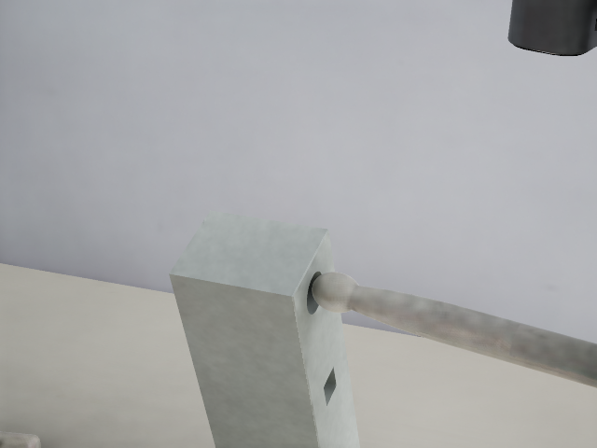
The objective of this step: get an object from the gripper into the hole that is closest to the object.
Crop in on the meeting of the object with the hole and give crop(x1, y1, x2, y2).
crop(280, 200, 460, 380)
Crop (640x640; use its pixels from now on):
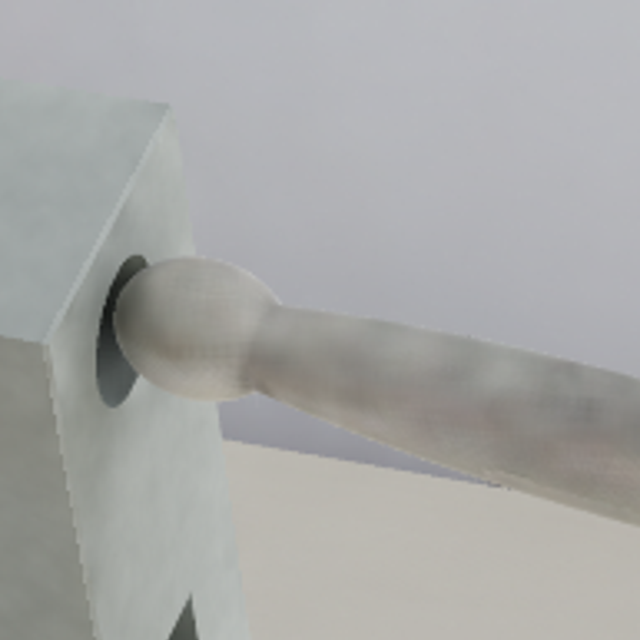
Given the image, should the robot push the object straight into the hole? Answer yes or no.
No. Tilt the object's rear end 5° up in the image and 4° farther from the camera, pivoting on its leading end. Shift the object 2.5 mm down in the image and 4.4 mm farther from the camera. Then guide it straight in.
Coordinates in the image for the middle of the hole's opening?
(125, 330)
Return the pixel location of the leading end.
(120, 305)
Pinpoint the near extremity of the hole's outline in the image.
(99, 326)
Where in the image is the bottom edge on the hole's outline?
(111, 407)
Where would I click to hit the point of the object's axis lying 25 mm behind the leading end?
(338, 367)
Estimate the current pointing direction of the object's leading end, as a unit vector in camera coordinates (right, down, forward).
[-0.88, -0.23, 0.42]
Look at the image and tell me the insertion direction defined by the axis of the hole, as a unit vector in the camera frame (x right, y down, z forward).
[-0.92, -0.15, 0.35]
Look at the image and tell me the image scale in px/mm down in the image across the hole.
9.6
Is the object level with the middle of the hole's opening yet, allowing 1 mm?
yes
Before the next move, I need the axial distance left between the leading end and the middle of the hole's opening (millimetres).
0.5
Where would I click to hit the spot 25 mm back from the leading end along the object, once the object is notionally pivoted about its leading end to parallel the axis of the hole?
(348, 346)
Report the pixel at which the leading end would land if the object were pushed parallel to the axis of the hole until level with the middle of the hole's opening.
(115, 305)
